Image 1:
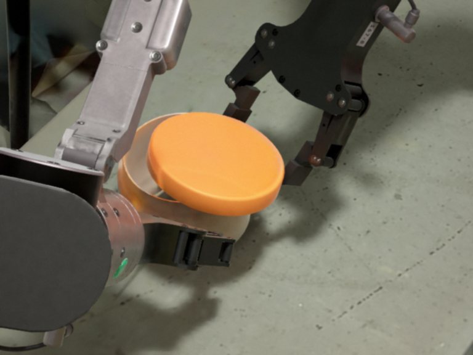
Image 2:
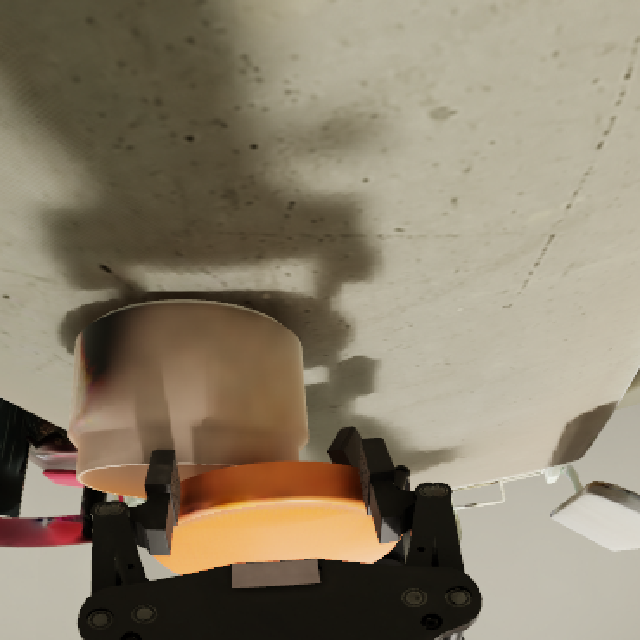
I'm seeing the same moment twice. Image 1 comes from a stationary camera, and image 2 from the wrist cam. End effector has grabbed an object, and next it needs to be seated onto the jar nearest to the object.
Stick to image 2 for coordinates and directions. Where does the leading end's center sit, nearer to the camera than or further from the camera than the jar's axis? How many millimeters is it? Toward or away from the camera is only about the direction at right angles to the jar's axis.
nearer, 3 mm
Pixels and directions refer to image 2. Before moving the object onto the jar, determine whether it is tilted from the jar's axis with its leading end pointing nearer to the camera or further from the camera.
further
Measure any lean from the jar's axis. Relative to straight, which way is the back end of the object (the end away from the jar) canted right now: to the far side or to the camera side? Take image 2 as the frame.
Camera side
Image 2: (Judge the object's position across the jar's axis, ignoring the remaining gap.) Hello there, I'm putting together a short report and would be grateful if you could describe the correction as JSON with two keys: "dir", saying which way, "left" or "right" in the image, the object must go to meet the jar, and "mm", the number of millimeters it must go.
{"dir": "left", "mm": 31}
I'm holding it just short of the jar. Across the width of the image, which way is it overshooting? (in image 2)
To the right.
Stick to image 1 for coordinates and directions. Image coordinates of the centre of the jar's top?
[184, 156]
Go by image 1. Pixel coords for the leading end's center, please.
[213, 170]
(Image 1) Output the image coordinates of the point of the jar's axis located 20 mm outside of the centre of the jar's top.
[183, 136]
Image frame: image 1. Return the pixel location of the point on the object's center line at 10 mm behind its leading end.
[217, 158]
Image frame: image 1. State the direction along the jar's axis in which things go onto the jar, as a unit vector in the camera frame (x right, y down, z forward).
[-0.01, 0.67, 0.74]
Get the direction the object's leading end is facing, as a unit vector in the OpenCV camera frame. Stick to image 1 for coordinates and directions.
[-0.25, 0.76, 0.60]
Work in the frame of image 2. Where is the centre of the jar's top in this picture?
[188, 485]
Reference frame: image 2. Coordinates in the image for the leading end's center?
[274, 517]
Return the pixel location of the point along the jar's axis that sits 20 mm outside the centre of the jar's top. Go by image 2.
[189, 536]
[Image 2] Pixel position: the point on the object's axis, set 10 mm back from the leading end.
[276, 542]
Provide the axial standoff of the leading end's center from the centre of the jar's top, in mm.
14 mm
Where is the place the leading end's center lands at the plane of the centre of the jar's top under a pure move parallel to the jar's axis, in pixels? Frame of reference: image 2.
[272, 482]
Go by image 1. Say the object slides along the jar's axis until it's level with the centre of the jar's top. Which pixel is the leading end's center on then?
[213, 184]
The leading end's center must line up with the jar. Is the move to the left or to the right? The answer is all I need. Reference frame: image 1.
left
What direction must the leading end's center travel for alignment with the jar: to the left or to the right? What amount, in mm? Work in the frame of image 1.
left, 19 mm
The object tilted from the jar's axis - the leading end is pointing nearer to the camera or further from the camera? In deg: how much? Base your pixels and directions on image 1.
nearer, 9°
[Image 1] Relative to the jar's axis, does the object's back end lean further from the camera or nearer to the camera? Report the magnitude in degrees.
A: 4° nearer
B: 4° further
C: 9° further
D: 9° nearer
C
